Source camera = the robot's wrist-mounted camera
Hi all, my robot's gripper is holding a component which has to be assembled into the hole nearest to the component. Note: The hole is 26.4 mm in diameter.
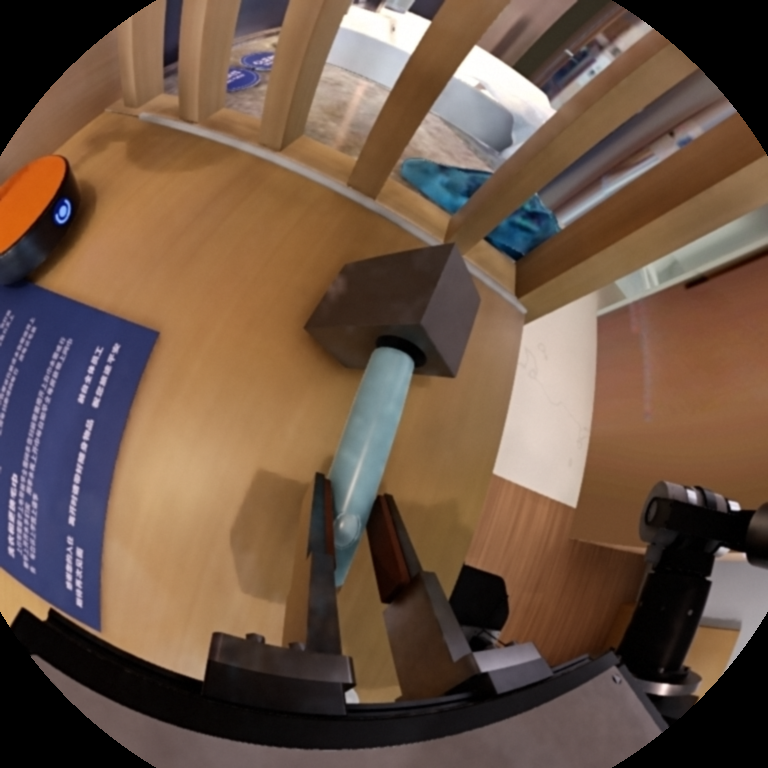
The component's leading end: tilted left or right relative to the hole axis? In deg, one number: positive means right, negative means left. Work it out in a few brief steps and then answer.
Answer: Leading end at [394, 354]
50 mm back along its center line: [360, 460]
If it were straight, that would be at [348, 455]
The difference has a component of 13.0 px right
At about 2.4 px/mm, that's 13.0 / 2.4 = 5.4 mm
Its rear end leans asin(5.4 / 50) = 6° that way, so its leading end points left
So: -6
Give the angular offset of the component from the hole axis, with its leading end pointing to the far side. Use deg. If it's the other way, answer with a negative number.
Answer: -7
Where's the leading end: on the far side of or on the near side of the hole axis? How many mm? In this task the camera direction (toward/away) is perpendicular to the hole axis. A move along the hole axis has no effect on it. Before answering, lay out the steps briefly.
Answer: Leading end at [394, 354], hole at [400, 352]
Gap along the axis ≈ 5.0 mm
Pushed straight in, it lands at [398, 345]
Its miss has a component of 5.0 px to the near side
Scale that way ≈ 0.98 px/mm
Offset = 5.0 / 0.98 = 5.1 mm
So: Near side, 5.1 mm
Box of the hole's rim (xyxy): [375, 335, 426, 367]
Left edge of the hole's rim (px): [375, 340]
